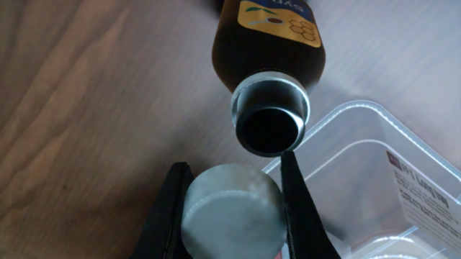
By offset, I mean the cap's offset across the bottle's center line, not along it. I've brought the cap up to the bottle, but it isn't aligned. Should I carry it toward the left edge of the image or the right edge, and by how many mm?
The right edge, 11.4 mm
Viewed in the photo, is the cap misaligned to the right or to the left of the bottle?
Left
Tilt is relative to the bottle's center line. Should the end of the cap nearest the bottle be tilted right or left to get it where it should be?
right
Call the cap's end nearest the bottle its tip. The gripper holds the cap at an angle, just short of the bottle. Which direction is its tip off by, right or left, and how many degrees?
Left, 3.1 degrees
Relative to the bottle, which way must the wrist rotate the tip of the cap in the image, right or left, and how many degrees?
Right, 3.1 degrees
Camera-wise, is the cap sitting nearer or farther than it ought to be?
farther
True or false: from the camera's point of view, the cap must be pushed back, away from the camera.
False
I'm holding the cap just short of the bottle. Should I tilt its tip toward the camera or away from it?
Toward the camera.
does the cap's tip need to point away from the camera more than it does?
no
